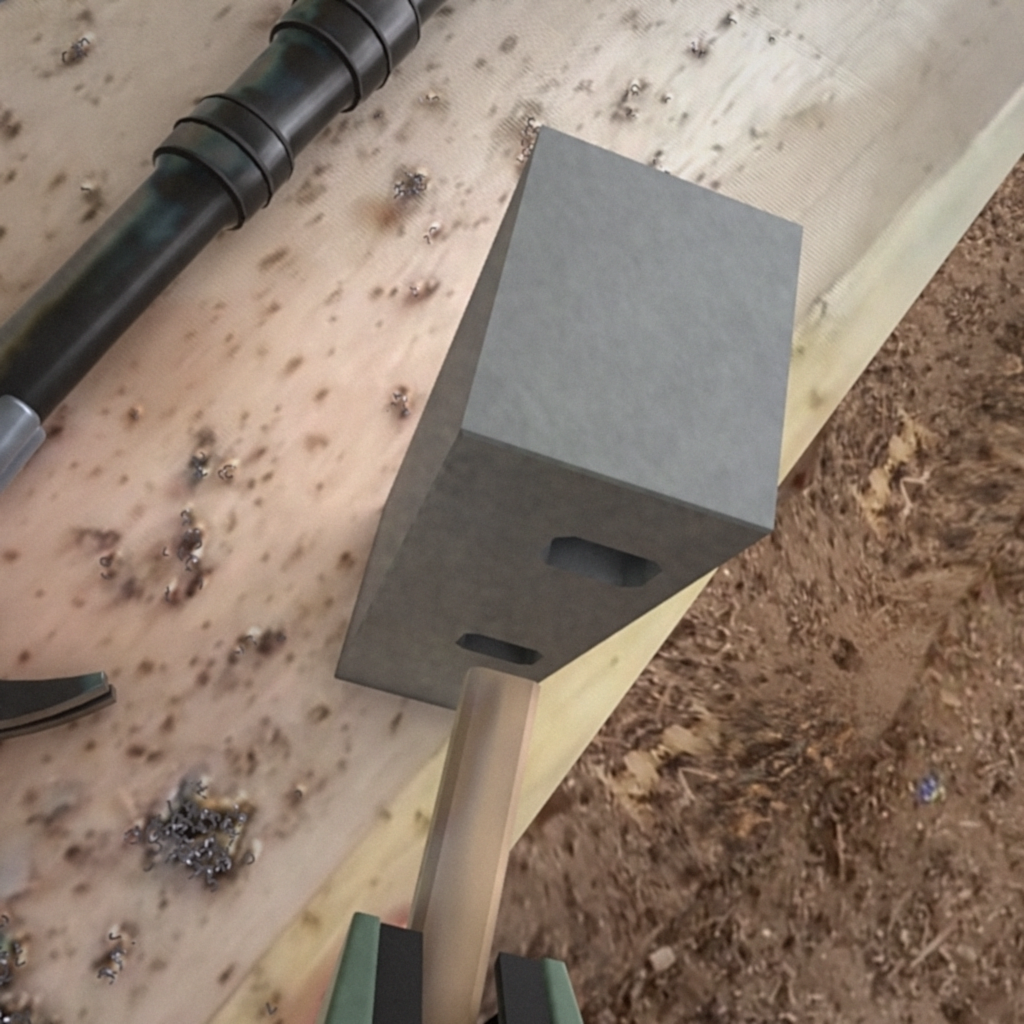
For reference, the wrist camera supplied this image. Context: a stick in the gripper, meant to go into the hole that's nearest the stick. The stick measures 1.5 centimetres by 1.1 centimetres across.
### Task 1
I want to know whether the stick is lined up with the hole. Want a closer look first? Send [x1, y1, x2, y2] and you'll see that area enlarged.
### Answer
[350, 600, 760, 1010]
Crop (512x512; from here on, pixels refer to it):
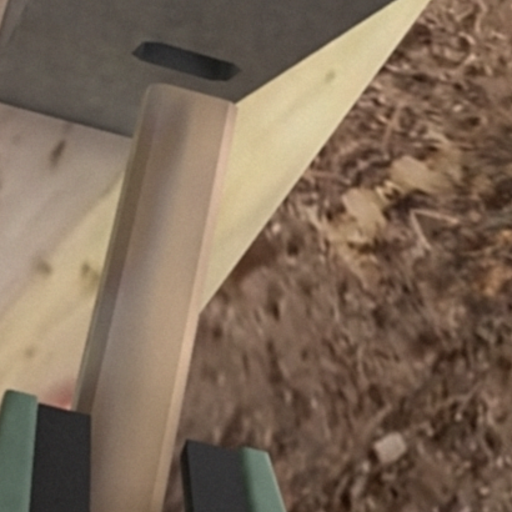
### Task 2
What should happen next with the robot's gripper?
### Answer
Tilt the stick's rear end 4° away from the camera, pivoting on its leading end. Twist it 3° clockwise, as seen from its rear end. Shift the stick 2.1 mm left. Then push it straight in.
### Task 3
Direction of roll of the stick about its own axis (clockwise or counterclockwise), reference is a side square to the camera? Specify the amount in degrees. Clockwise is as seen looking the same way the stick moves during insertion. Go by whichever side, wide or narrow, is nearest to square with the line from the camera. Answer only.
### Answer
clockwise, 9°
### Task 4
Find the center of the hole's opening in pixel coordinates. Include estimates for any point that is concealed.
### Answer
[186, 61]
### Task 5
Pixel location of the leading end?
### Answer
[190, 101]
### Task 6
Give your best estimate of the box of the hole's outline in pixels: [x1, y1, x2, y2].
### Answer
[127, 37, 247, 84]
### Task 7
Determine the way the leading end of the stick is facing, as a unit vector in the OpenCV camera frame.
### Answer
[0.20, -0.86, 0.47]
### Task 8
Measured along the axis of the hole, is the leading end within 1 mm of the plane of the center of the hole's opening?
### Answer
no
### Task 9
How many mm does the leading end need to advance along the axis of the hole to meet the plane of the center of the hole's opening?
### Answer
6.4 mm
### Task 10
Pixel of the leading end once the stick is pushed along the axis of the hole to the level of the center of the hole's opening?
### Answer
[198, 64]
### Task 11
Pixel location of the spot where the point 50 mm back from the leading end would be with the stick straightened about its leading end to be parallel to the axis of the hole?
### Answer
[119, 426]
